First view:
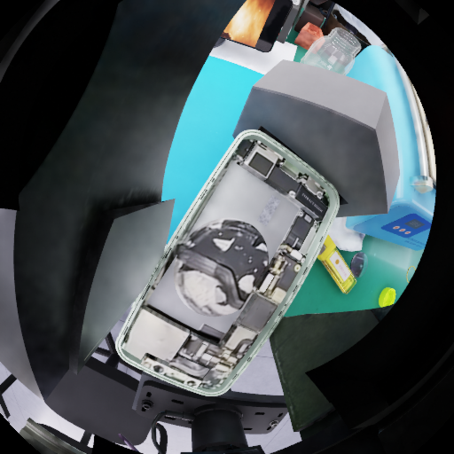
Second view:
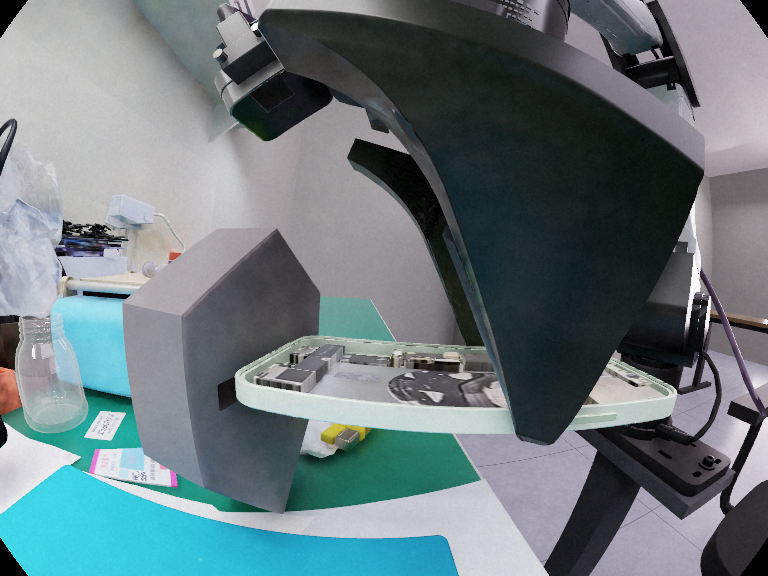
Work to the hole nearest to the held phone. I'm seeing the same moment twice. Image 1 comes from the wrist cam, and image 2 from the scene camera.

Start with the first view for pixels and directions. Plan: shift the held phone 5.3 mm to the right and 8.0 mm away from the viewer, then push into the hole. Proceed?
Not yet. Tilt the held phone's rear end 4° to the left, pivoting on its leading end. Then make that move, and push it straight in.

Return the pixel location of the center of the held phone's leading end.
[298, 160]

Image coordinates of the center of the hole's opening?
[305, 167]

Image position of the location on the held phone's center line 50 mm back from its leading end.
[256, 237]

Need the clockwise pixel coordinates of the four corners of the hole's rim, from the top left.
[260, 125], [348, 203], [339, 205], [255, 132]

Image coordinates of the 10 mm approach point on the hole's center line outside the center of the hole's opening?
[297, 179]

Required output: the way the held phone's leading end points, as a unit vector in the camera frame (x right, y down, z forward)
[0.52, -0.85, 0.10]

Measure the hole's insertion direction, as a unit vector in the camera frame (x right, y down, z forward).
[0.58, -0.81, 0.09]

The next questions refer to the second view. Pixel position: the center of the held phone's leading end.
[272, 359]

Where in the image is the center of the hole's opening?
[273, 368]

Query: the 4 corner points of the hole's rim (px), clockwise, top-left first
[217, 385], [309, 340], [308, 357], [219, 411]

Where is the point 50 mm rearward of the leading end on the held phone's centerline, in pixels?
[401, 374]

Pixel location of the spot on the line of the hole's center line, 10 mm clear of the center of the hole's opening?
[294, 372]

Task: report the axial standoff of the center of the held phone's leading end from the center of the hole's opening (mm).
3.9 mm

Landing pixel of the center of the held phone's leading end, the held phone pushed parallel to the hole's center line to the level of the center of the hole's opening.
[264, 358]

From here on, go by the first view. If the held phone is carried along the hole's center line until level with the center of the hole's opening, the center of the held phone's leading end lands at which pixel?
[301, 156]

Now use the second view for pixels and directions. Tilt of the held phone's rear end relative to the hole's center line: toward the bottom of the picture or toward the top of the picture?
Up

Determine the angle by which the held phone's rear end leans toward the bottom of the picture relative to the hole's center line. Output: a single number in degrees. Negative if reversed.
-3
